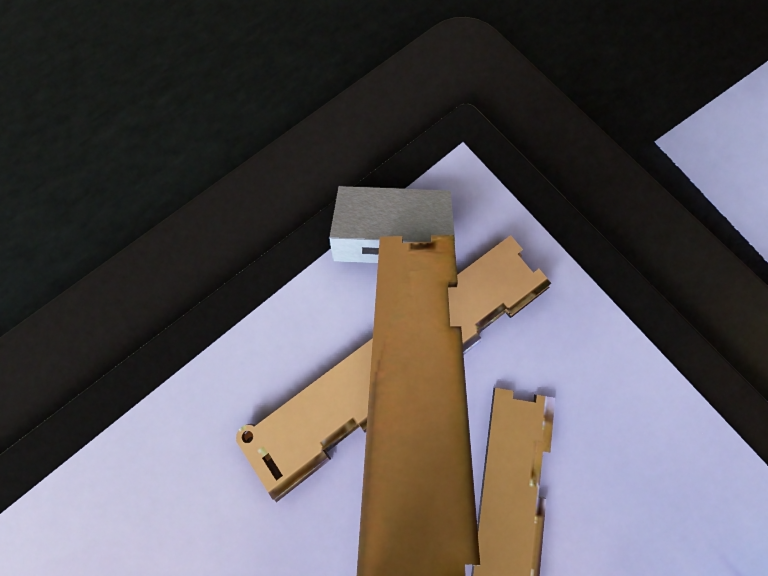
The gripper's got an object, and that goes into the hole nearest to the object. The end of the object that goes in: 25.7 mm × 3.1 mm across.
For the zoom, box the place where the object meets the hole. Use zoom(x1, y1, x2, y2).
zoom(280, 190, 620, 530)
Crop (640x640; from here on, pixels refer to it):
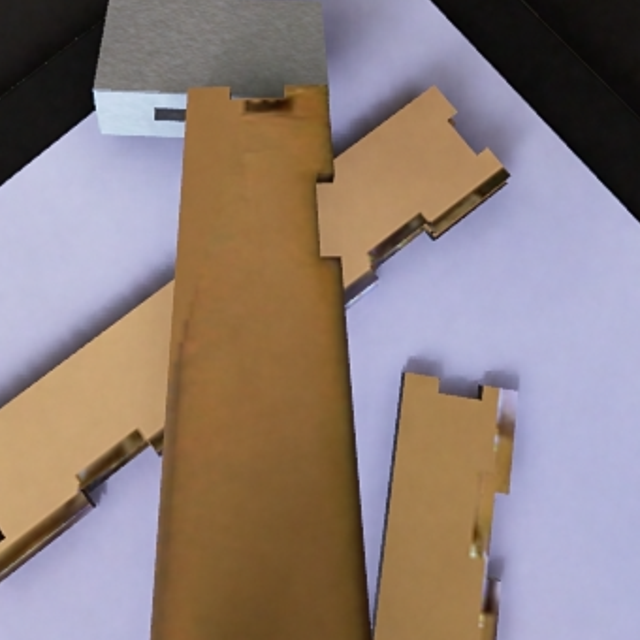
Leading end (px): (257, 91)
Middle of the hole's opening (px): (220, 116)
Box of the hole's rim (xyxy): [153, 107, 288, 125]
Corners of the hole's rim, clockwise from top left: (153, 107), (288, 112), (286, 125), (154, 120)
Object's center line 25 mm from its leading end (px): (257, 203)
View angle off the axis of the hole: 47 degrees
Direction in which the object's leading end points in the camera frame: [0.05, -0.82, 0.58]
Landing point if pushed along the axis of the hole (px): (257, 81)
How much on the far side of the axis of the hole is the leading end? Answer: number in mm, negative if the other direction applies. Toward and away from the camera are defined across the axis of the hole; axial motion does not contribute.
-10
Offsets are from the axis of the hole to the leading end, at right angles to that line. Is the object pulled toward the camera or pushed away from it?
pulled
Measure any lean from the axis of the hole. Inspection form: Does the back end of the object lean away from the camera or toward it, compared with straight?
The back end leans 2° away from the camera.
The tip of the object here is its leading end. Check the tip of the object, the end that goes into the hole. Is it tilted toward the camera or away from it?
Toward the camera
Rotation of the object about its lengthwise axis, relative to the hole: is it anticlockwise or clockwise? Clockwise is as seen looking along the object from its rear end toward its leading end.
Anticlockwise
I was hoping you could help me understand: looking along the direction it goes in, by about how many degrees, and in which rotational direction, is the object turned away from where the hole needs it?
6° counterclockwise
